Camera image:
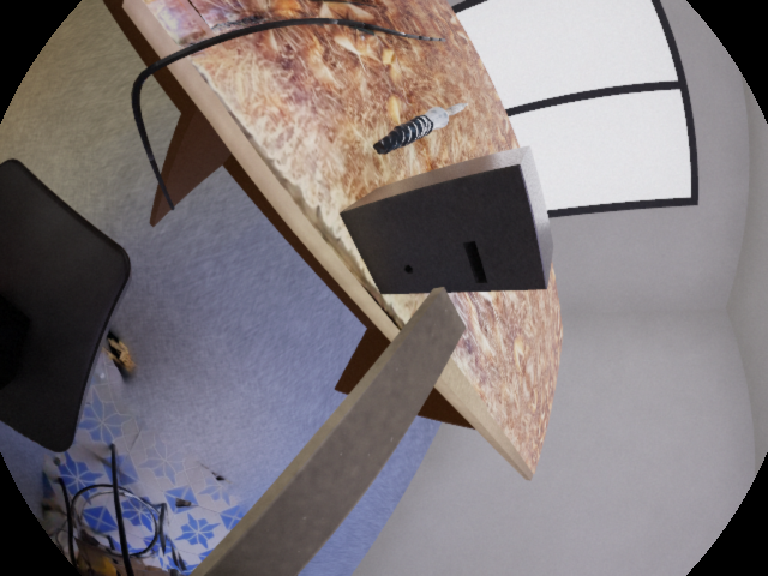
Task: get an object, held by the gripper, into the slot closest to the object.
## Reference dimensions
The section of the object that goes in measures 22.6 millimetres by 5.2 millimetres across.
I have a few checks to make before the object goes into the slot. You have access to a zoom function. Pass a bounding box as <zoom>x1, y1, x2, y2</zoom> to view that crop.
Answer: <zoom>280, 170, 570, 460</zoom>
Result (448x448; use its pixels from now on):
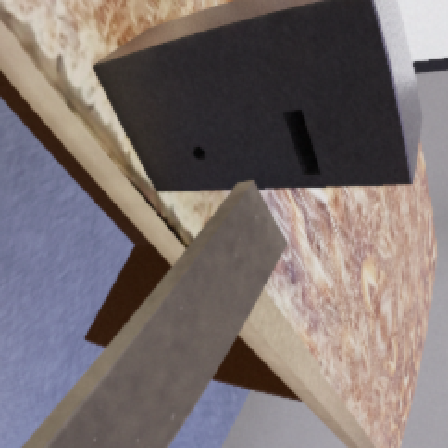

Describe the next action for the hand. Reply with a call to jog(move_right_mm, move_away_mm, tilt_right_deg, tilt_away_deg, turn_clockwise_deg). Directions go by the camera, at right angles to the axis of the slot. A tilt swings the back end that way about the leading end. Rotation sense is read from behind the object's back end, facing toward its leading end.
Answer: jog(0.1, -0.1, 1, -2, 8)

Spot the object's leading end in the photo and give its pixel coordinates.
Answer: (263, 214)

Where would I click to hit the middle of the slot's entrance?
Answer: (302, 143)

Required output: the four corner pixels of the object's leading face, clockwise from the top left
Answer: (237, 182), (253, 180), (287, 243), (272, 244)

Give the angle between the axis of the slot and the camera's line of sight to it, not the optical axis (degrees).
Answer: 37.0

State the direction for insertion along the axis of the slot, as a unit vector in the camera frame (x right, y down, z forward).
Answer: [0.52, -0.59, 0.62]

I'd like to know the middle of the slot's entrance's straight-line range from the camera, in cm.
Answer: 14.3 cm

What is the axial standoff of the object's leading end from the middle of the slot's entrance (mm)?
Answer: 34.6

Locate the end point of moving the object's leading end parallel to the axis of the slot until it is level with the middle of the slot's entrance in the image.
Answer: (302, 144)
